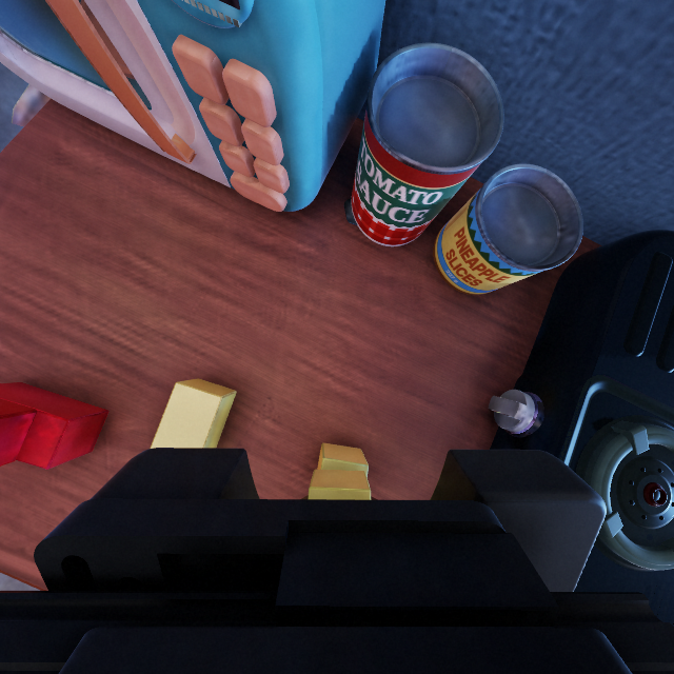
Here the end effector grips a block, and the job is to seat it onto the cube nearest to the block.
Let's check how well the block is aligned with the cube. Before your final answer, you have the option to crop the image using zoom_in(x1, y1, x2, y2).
zoom_in(280, 440, 410, 570)
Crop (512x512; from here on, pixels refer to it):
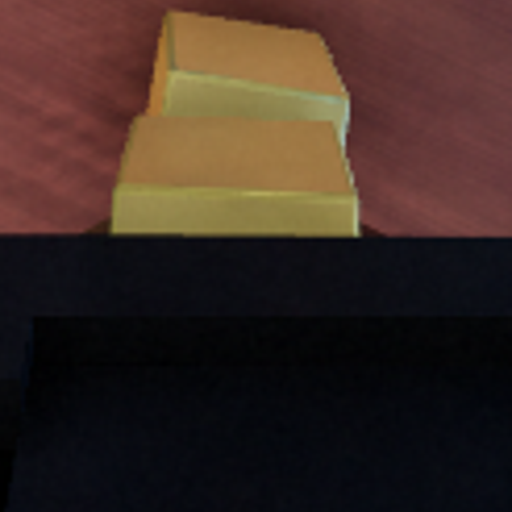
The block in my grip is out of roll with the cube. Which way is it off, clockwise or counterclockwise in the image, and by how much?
Counterclockwise, by 8°.
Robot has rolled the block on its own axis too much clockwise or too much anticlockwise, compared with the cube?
anticlockwise
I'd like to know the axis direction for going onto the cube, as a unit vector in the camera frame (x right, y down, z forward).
[-0.08, 0.08, 0.99]
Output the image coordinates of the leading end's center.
[230, 222]
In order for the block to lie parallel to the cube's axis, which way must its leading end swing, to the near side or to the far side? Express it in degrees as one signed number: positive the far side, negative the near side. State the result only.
-7
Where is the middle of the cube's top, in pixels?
[244, 183]
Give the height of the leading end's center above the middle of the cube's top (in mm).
5.4 mm
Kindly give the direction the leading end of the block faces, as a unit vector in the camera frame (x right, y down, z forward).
[0.00, 0.19, 0.98]
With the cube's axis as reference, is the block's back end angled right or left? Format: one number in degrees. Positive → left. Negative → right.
3
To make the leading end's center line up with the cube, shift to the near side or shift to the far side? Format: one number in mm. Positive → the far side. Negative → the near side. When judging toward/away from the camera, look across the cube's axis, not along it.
-2.3
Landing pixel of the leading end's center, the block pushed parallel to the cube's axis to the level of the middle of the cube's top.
[228, 203]
